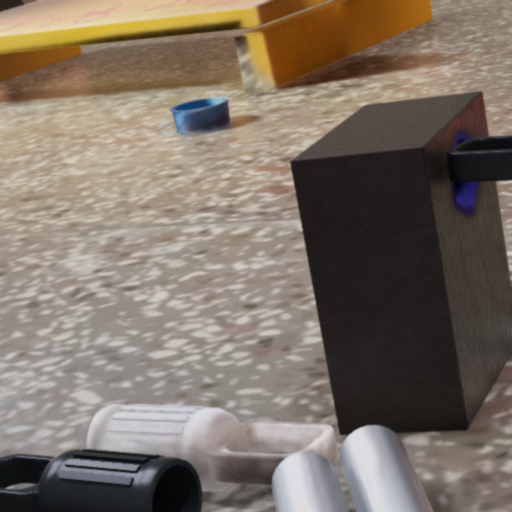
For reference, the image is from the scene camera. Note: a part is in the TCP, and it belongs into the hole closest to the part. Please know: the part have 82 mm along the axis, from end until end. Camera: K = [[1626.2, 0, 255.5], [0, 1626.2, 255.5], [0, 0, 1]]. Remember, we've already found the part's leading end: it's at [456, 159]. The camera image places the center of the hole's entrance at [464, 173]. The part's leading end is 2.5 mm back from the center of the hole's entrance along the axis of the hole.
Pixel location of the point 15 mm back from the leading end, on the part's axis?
[498, 157]
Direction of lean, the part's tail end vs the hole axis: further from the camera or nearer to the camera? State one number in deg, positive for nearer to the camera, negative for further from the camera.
+10
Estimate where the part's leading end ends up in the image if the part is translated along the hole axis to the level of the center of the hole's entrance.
[449, 160]
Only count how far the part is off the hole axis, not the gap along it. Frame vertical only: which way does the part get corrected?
Toward the bottom
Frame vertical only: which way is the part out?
Toward the top
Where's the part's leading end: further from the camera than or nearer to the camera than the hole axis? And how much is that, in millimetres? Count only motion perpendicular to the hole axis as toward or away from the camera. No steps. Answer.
nearer, 17.9 mm
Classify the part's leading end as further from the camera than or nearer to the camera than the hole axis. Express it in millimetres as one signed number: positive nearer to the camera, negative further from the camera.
+17.9
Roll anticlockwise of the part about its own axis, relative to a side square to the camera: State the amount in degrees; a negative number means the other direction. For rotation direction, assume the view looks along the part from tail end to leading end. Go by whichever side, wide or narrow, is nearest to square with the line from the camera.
+11
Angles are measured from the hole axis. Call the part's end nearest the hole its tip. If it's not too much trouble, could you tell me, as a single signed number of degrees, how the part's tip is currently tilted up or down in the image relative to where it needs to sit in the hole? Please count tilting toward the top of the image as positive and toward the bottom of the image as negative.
+3°
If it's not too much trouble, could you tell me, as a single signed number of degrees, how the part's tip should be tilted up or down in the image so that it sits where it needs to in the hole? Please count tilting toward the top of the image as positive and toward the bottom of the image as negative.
-3°
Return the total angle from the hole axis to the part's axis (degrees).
10°
